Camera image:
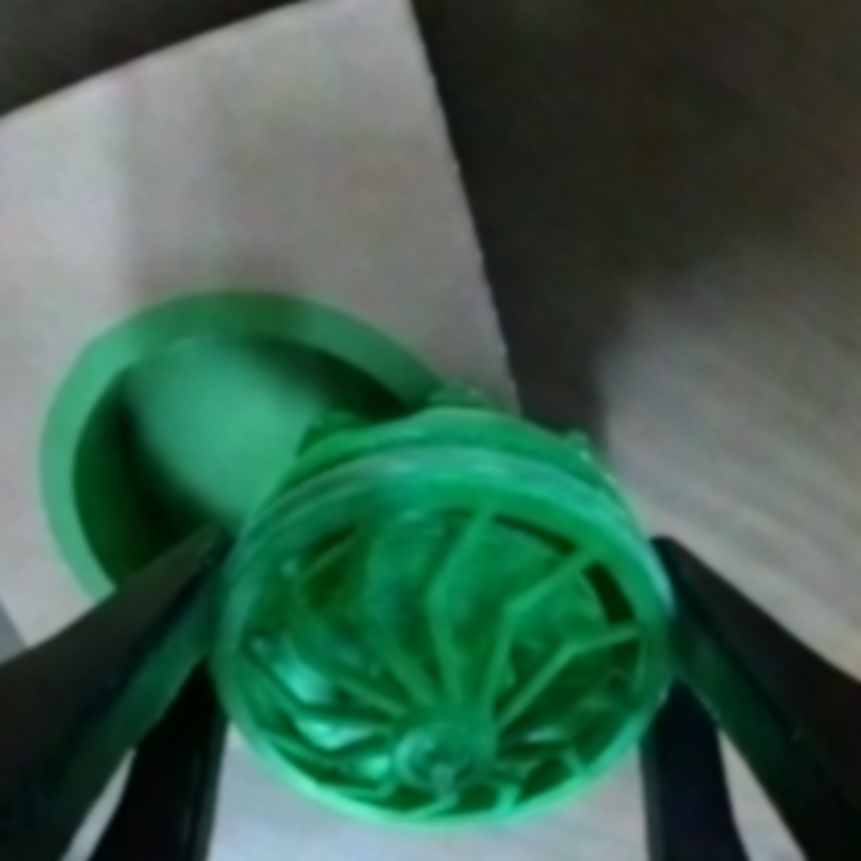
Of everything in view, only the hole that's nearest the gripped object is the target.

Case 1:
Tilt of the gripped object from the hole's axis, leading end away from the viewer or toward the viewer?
away

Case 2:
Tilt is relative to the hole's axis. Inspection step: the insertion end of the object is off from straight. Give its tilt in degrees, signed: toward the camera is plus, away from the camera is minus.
-3°

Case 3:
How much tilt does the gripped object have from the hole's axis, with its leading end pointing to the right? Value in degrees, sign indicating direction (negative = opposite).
+1
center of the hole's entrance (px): [254, 519]
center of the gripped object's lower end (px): [440, 563]
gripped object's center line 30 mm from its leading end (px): [441, 723]
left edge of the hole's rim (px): [69, 481]
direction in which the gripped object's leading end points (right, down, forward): [0.03, -0.33, 0.94]
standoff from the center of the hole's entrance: 2 mm
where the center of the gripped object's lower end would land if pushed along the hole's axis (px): [440, 555]
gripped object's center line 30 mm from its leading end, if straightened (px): [441, 735]
